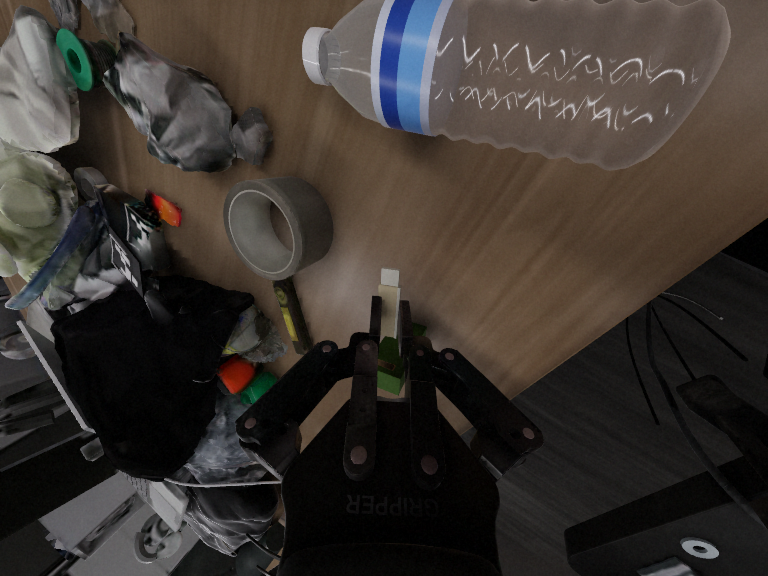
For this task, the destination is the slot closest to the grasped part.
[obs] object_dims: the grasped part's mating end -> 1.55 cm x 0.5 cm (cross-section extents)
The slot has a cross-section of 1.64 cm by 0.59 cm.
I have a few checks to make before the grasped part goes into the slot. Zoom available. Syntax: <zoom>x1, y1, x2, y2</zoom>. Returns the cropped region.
<zoom>310, 250, 470, 410</zoom>
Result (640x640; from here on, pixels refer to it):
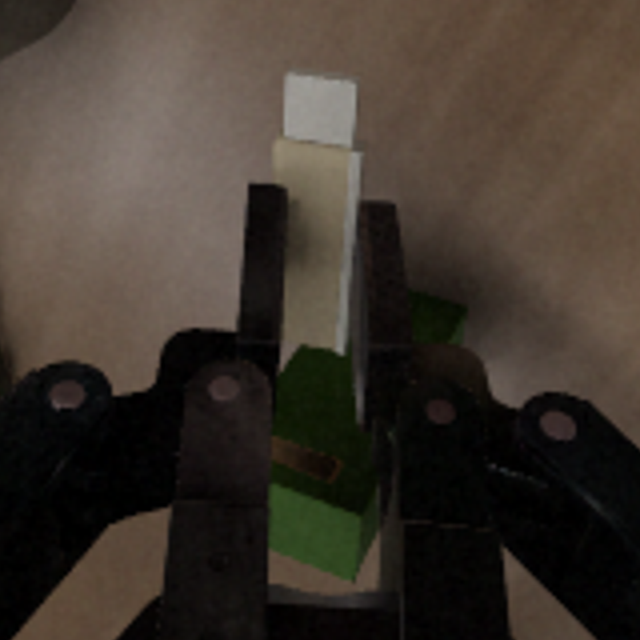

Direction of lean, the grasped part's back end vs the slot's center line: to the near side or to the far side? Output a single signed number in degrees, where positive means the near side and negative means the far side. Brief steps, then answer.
Leading end at (307, 340)
50 mm back along its center line: (321, 105)
If it were straight, that would be at (328, 103)
The difference has a component of 3.0 px to the near side
At about 2.58 px/mm, that's 3.0 / 2.58 = 1.2 mm
Its back end leans asin(1.2 / 50) = 1° that way, so its leading end points to the far side
Final answer: 1

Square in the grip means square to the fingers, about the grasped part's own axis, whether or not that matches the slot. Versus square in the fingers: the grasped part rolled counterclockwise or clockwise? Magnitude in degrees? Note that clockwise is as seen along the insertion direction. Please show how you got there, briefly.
Across its leading end, its midline runs from (268, 333) to (347, 347)
Square in the fingers, that would run from (267, 338) to (348, 341)
So it's rolled about 13° clockwise
Final answer: Clockwise, 13°

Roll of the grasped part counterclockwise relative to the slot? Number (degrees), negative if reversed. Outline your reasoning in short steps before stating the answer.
Across its leading end, its midline runs from (268, 333) to (347, 347)
Matched to the slot, that would run from (270, 328) to (345, 352)
So it's rolled about 10° counterclockwise
Final answer: 10

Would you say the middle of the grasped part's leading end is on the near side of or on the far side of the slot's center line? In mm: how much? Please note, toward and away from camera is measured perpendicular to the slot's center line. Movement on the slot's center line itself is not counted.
Far side, 1.3 mm

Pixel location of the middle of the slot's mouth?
(296, 457)

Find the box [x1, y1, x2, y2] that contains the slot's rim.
[256, 435, 337, 479]

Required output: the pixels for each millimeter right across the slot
5.0

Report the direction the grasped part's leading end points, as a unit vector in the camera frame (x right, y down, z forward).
[-0.04, 0.87, 0.49]

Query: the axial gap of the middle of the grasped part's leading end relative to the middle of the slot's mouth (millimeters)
28.6 mm

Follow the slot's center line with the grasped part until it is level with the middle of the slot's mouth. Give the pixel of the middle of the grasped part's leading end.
(297, 452)
